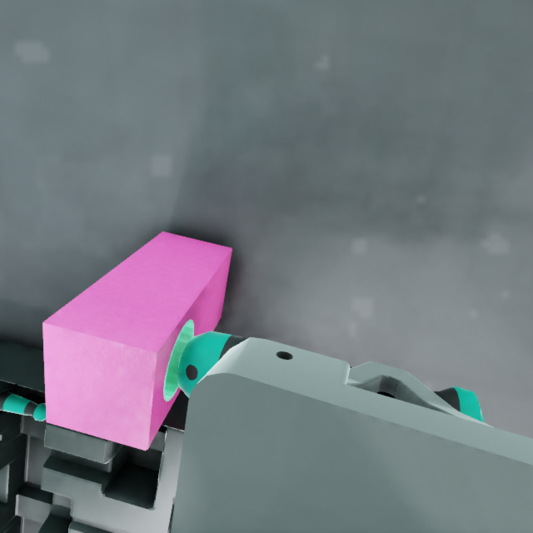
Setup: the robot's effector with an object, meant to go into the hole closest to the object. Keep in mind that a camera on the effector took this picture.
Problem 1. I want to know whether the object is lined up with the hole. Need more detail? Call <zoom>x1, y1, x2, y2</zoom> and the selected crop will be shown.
<zoom>110, 290, 240, 420</zoom>
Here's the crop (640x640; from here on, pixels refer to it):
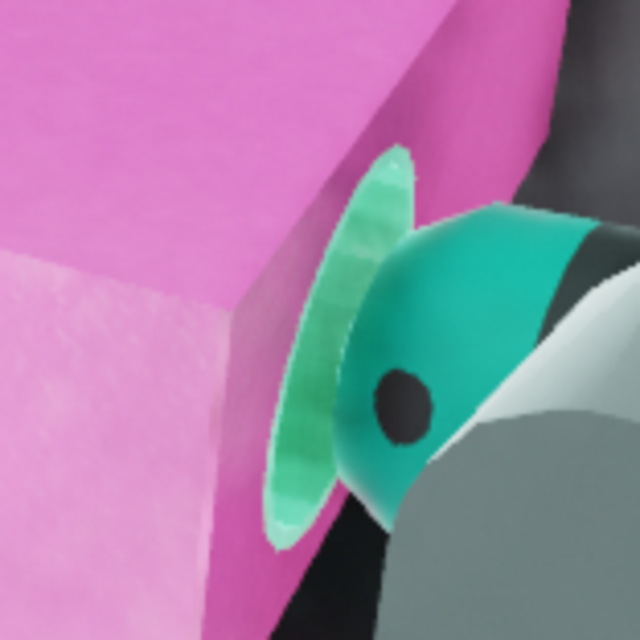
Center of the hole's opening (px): (345, 344)
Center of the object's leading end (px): (362, 350)
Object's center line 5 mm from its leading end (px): (423, 365)
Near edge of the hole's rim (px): (301, 332)
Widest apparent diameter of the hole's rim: 380 px
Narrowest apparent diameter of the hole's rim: 82 px
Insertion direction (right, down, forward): [-0.97, -0.23, 0.08]
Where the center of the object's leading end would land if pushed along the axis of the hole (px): (337, 343)
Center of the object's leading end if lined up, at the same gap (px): (370, 350)

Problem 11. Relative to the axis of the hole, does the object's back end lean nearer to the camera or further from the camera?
Nearer

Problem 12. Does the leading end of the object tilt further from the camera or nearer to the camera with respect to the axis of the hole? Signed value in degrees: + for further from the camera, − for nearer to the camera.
6

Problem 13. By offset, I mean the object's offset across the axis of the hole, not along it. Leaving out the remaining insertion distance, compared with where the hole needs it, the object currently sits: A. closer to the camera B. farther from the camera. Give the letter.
A
